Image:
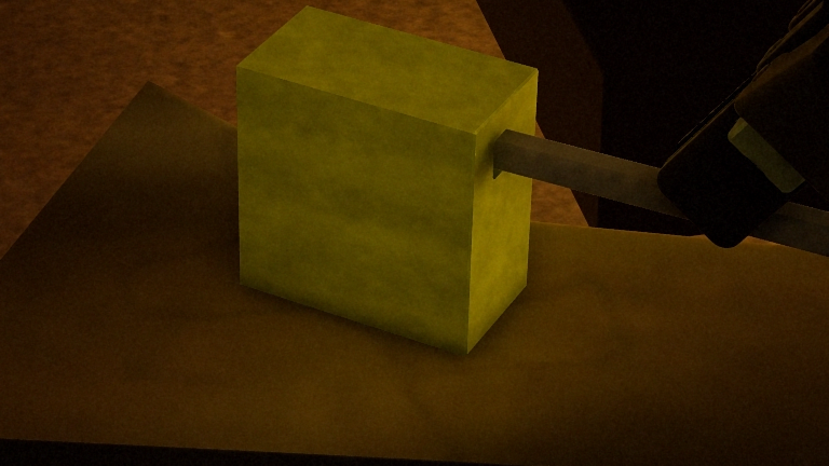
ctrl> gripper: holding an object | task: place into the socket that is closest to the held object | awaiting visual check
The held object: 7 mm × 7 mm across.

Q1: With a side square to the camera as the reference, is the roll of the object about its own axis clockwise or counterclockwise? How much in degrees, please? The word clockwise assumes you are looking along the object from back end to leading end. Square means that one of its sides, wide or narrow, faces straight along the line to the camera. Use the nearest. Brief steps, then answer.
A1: Across its leading end, its midline runs from (500, 162) to (500, 134)
Square to the camera, that would run from (496, 164) to (504, 132)
So it's rolled about 35° counterclockwise
=> 35° counterclockwise

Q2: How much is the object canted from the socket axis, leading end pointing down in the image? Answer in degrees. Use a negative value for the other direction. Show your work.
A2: Leading end at (500, 148)
50 mm back along its center line: (720, 206)
If it were straight, that would be at (720, 211)
The difference has a component of 5.6 px up in the image
At about 4.88 px/mm, that's 5.6 / 4.88 = 1.1 mm
Its back end leans asin(1.1 / 50) = 1° that way, so its leading end points down in the image
=> 1

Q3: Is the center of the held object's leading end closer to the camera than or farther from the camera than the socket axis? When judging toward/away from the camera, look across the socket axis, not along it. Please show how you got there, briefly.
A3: Leading end at (500, 148), socket at (501, 158)
Gap along the axis ≈ 1.5 mm
Pushed straight in, it lands at (494, 147)
Its miss has a component of 9.3 px closer to the camera
Scale that way ≈ 1.65 px/mm
Offset = 9.3 / 1.65 = 5.6 mm
=> closer
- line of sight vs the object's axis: 69°
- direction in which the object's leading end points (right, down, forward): [-0.89, -0.25, 0.38]
